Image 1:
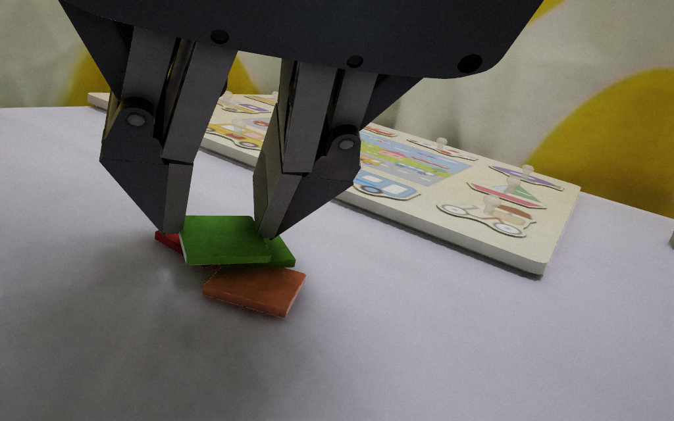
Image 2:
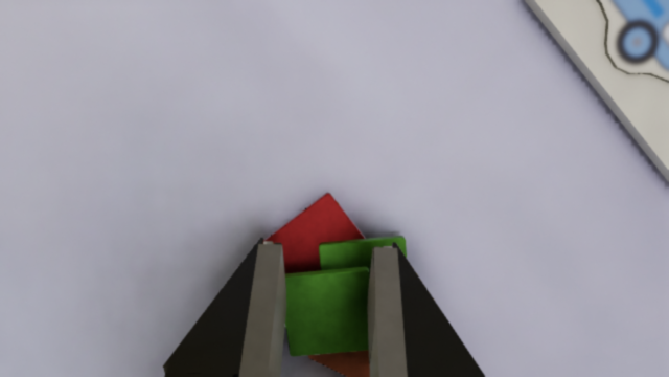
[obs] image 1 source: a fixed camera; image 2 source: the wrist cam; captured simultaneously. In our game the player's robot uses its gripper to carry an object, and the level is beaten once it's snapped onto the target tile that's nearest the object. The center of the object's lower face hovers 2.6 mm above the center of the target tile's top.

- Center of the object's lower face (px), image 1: (221, 242)
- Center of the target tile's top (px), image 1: (250, 242)
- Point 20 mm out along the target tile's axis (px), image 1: (259, 187)
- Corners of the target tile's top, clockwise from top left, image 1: (206, 225), (275, 228), (297, 260), (219, 259)
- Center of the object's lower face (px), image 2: (328, 309)
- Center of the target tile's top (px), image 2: (365, 283)
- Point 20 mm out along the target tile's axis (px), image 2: (370, 309)
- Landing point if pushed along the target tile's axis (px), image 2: (328, 306)
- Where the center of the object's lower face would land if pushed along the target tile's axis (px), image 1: (220, 249)

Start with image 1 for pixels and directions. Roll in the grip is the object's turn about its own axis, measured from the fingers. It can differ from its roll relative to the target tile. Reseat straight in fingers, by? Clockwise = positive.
+7°

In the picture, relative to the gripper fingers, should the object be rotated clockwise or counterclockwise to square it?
It should be rotated clockwise.

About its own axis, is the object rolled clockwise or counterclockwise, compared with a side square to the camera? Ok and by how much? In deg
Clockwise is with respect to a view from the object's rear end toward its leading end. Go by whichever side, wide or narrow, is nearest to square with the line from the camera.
15° counterclockwise

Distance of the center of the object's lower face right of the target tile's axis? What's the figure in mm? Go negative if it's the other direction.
-9

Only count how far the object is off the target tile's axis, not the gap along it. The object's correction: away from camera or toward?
Away from the camera.

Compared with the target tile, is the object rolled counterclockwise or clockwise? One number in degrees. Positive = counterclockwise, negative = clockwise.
+1

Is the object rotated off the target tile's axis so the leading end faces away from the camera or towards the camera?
Away

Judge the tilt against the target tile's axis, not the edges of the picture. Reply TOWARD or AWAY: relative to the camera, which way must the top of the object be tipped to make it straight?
AWAY

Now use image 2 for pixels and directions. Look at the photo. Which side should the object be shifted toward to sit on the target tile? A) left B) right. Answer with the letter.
B

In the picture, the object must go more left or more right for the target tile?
More right
